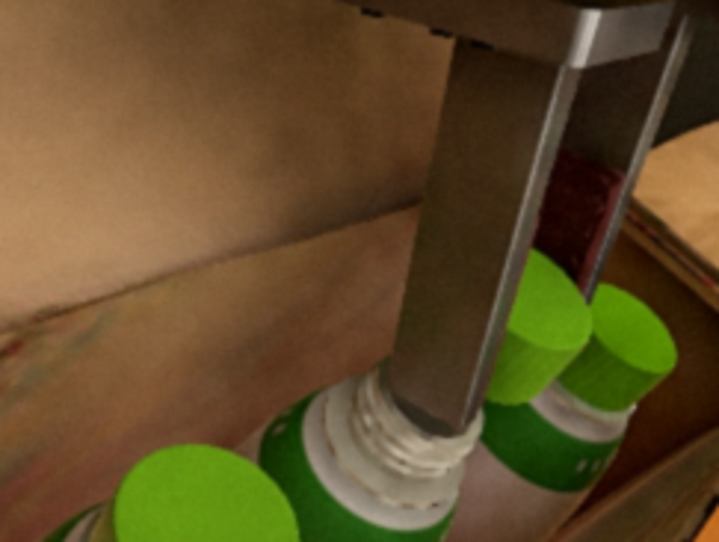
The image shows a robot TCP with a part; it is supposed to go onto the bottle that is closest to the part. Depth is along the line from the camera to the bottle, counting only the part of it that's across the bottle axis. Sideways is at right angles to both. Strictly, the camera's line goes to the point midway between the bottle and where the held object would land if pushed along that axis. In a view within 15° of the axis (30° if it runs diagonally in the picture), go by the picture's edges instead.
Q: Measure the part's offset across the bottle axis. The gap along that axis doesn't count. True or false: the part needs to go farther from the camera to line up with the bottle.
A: False
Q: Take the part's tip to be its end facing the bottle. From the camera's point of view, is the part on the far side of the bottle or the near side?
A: The far side
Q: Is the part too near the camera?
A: No
